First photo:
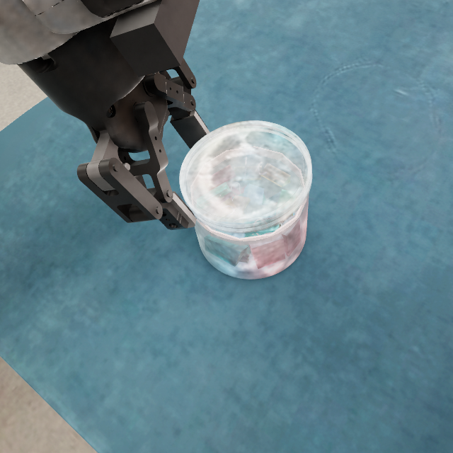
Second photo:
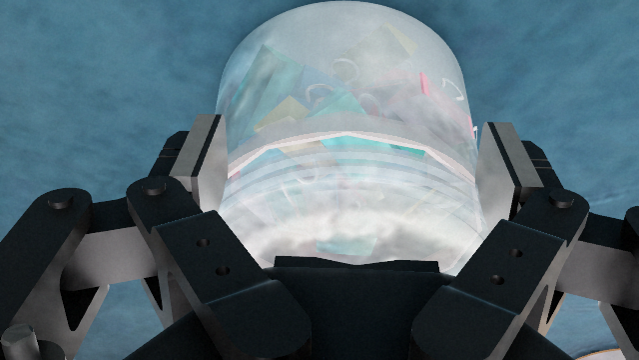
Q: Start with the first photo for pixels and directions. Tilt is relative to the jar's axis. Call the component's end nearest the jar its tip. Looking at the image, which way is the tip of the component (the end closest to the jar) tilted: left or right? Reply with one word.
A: right
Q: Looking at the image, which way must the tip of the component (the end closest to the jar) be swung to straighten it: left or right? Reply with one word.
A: left
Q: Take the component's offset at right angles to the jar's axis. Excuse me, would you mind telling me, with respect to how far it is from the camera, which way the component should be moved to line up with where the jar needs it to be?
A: Nearer the camera
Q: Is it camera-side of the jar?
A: No.
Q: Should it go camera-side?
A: Yes.
